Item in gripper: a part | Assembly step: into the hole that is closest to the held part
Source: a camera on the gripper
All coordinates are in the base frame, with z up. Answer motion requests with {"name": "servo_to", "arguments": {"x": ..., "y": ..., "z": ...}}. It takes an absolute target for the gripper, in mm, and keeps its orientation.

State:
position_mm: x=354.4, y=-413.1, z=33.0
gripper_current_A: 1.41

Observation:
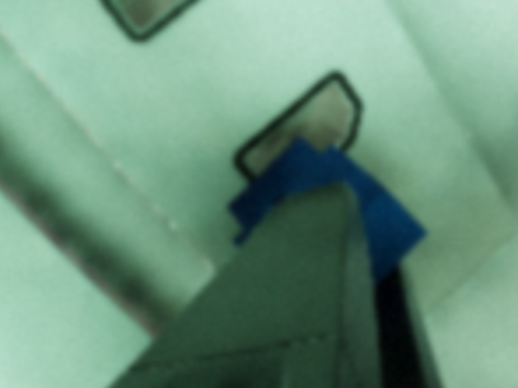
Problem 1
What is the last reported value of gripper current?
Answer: 1.41 A

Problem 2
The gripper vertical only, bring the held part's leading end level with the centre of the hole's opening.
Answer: {"name": "servo_to", "arguments": {"x": 354.4, "y": -413.1, "z": 32.8}}

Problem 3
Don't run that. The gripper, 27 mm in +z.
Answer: {"name": "servo_to", "arguments": {"x": 354.4, "y": -413.1, "z": 60.0}}
